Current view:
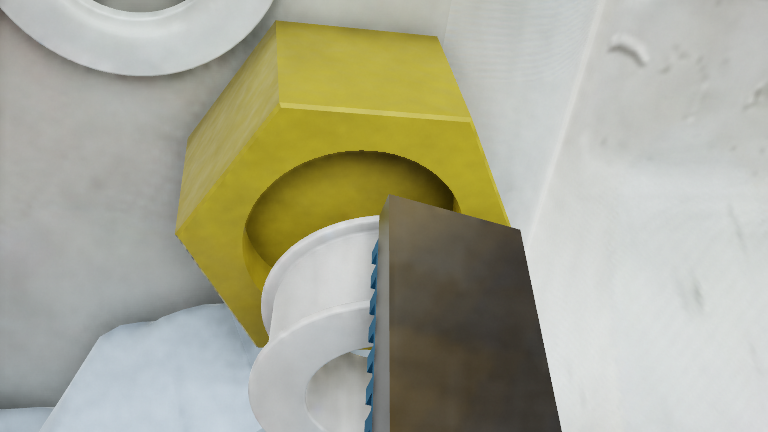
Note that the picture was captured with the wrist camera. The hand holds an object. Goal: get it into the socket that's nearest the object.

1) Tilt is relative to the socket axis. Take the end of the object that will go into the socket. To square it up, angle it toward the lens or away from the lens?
Away from the lens

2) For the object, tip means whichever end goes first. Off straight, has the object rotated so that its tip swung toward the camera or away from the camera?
Toward the camera

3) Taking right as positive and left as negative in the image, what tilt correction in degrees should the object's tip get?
-8°

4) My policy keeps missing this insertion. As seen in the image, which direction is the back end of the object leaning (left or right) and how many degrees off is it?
Left, 8 degrees

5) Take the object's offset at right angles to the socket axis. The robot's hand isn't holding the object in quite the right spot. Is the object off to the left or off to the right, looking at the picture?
It's off to the right.

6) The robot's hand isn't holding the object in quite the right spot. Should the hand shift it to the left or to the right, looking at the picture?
It should shift it to the left.

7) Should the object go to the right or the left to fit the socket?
It should go to the left.

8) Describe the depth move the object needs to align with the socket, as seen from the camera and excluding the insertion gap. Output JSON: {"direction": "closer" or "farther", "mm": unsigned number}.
{"direction": "farther", "mm": 5.7}

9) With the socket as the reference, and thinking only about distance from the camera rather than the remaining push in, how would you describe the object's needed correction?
Further from the camera

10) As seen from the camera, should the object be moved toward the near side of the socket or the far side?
far
